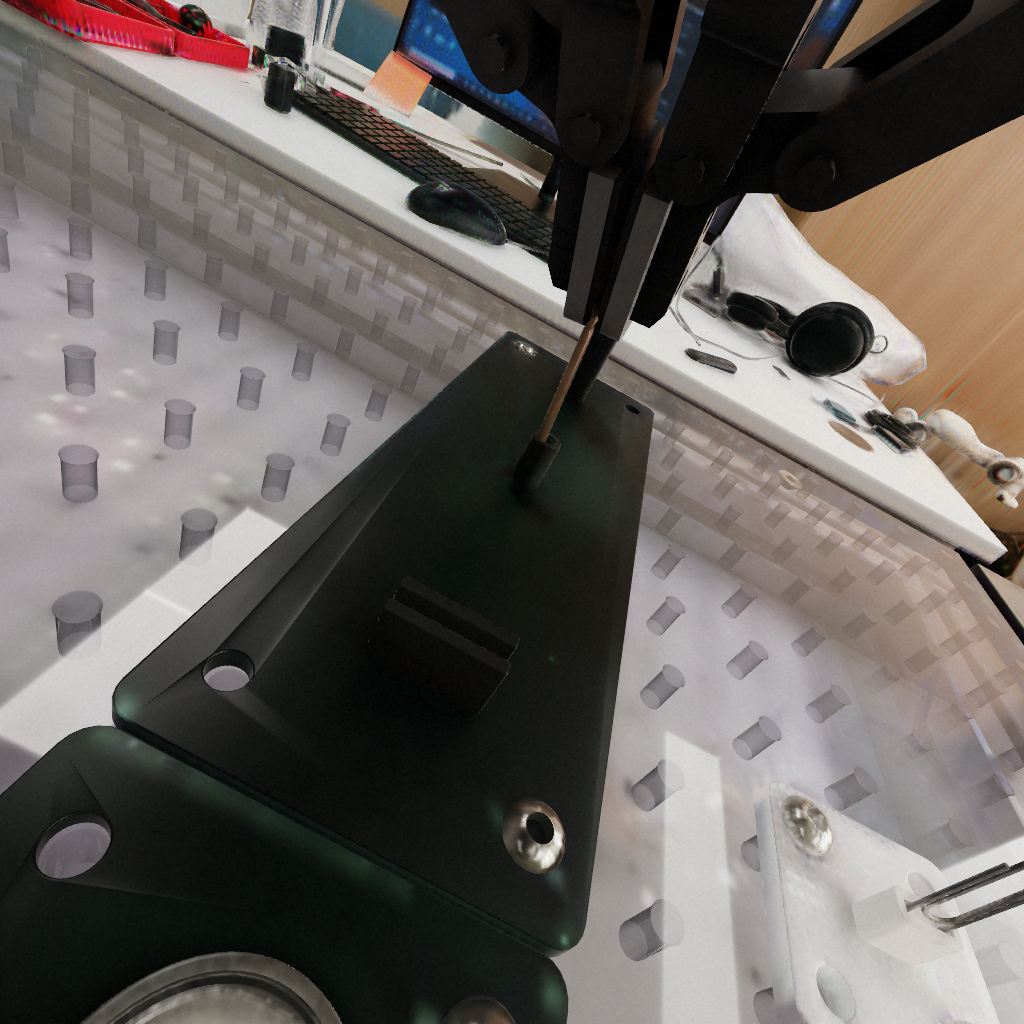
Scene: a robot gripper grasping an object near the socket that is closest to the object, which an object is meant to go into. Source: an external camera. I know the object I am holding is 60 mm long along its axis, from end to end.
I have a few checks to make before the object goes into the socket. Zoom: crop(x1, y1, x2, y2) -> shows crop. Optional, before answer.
crop(460, 330, 650, 520)
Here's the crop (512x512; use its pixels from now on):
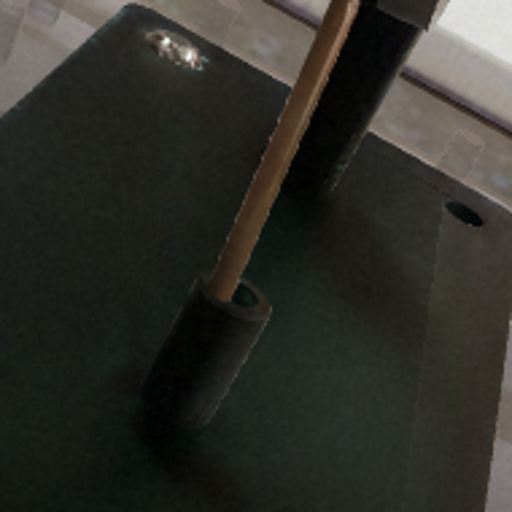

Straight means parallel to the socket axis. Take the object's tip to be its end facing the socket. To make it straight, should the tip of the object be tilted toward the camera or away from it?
The tip should be tilted 14° away from the camera.

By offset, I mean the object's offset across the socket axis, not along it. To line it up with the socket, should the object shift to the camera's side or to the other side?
the other side

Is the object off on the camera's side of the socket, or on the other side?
the camera's side

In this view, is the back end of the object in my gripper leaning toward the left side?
Yes

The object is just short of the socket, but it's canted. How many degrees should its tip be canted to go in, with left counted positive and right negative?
+5°

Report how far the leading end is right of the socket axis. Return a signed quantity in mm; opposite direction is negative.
-1.4

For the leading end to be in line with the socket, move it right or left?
Right

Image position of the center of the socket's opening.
(236, 292)

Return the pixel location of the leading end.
(217, 296)

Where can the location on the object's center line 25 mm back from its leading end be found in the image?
(331, 34)

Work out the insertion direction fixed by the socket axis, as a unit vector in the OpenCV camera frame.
[-0.41, 0.72, 0.56]

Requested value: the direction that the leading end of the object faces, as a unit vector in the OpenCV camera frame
[-0.38, 0.86, 0.35]

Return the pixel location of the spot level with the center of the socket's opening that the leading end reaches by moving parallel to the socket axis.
(209, 311)

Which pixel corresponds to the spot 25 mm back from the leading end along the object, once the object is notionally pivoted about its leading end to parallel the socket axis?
(349, 56)
